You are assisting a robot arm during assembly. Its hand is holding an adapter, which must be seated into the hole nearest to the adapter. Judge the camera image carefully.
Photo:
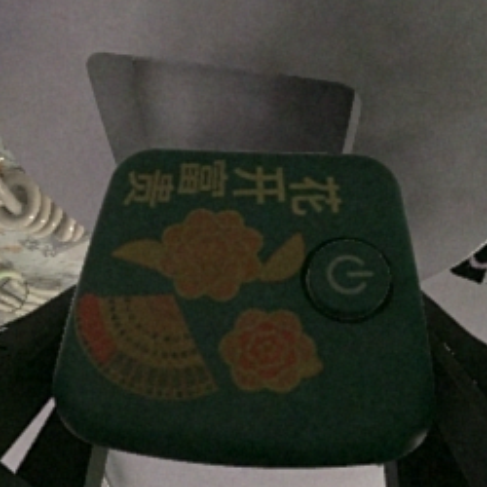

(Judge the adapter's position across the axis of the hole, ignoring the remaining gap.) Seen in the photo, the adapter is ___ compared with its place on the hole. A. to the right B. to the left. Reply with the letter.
A

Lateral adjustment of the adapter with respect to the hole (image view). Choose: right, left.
Left

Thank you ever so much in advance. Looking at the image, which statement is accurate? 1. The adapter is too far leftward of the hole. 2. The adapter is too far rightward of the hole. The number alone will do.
2

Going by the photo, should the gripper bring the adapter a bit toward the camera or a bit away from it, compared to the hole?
A bit toward the camera, 8.9 mm.

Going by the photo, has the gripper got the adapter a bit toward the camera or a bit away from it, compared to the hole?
A bit away from the camera, 8.9 mm.

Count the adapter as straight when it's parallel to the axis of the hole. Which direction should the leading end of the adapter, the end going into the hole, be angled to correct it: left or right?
right

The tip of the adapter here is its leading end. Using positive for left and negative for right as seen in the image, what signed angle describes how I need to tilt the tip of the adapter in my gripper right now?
-10°

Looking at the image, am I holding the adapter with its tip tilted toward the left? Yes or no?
Yes
